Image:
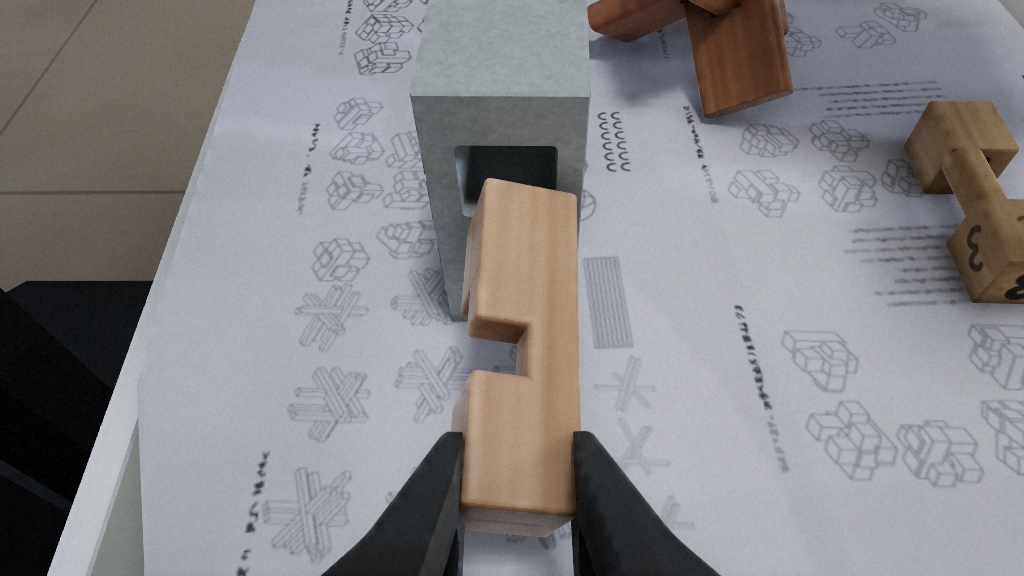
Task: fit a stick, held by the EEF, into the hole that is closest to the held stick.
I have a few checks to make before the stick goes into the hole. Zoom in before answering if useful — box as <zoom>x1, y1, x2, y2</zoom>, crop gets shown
<zoom>310, 50, 760, 500</zoom>
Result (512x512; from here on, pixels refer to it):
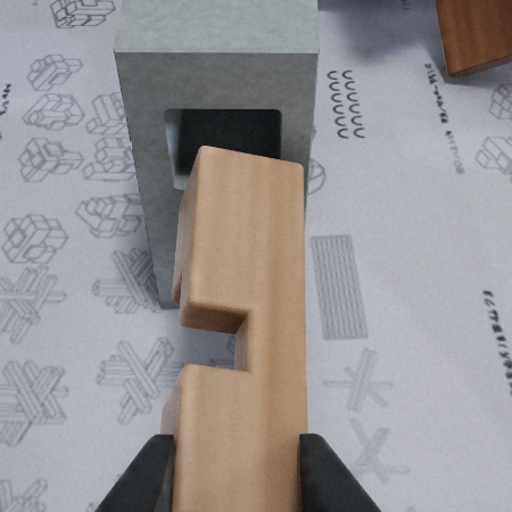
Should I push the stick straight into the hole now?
No. Tilt the stick's tail end 5.1° toward the camera, pivoting on its leading end. Turn it 16.0° counterclockwise, as seen from its tail end. Move the stick 3 mm left and 4 mm toward the camera. Then push it straight in.
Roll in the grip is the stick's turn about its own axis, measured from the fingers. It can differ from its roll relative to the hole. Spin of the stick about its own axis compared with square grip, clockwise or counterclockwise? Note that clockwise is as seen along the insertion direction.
Clockwise
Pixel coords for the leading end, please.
(239, 183)
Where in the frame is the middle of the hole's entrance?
(224, 151)
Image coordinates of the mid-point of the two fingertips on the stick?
(236, 467)
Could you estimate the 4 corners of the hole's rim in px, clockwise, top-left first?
(163, 108), (282, 109), (279, 190), (173, 189)
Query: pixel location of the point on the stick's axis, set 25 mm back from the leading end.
(234, 304)
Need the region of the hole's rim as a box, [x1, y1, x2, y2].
[163, 108, 282, 190]
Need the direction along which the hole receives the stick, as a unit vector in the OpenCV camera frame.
[0.04, -0.80, 0.59]
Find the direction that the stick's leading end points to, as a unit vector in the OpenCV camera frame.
[0.04, -0.85, 0.52]
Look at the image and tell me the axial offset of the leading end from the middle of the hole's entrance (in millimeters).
4 mm
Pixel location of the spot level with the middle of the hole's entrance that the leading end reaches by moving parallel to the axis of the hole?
(240, 167)
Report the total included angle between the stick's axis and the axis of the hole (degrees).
5.1°
